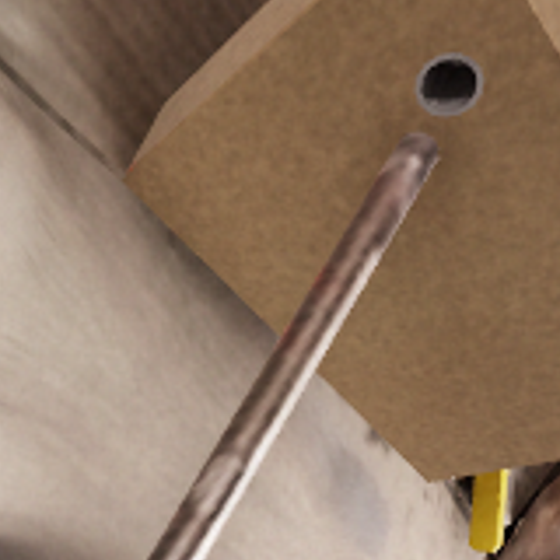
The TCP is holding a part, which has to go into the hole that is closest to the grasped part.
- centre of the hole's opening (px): [448, 86]
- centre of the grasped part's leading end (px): [417, 151]
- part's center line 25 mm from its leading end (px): [345, 272]
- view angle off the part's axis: 43°
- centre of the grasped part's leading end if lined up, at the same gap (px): [429, 132]
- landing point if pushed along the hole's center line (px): [436, 105]
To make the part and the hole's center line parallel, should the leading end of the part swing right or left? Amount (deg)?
7° left
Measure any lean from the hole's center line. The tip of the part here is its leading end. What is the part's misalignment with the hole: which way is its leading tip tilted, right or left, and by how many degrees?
Right, 7 degrees
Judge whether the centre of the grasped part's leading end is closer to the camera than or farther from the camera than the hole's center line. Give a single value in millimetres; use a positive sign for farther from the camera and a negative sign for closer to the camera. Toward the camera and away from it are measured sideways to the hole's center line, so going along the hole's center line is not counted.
3.5
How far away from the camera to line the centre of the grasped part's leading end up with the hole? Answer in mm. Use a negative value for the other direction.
-3.5
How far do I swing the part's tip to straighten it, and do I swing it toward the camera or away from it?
3°, away from the camera
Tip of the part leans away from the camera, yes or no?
No
